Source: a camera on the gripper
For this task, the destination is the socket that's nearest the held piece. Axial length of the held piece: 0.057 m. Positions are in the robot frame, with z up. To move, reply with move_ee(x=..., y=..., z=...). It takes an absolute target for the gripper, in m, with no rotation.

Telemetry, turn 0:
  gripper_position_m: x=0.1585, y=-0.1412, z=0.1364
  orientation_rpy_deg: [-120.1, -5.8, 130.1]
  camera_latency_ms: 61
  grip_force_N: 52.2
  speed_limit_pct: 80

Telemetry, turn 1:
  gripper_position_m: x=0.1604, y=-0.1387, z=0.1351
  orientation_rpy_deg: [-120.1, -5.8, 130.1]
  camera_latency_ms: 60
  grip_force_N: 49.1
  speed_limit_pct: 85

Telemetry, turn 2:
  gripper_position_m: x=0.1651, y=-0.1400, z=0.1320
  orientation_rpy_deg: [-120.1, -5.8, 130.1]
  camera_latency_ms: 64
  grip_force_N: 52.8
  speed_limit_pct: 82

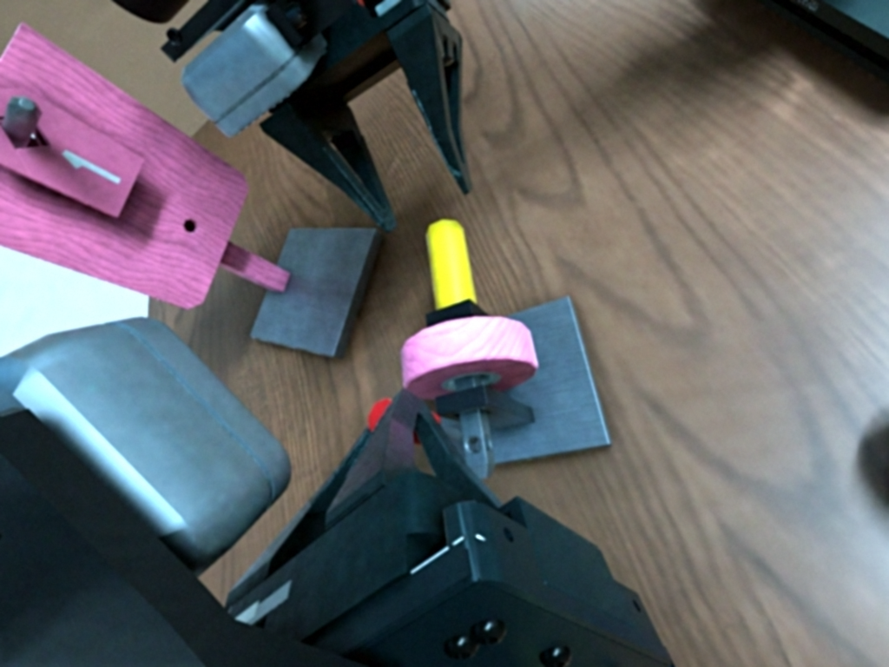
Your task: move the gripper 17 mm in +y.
move_ee(x=0.1651, y=-0.1230, z=0.1320)
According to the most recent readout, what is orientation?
[-120.1, -5.8, 130.1]
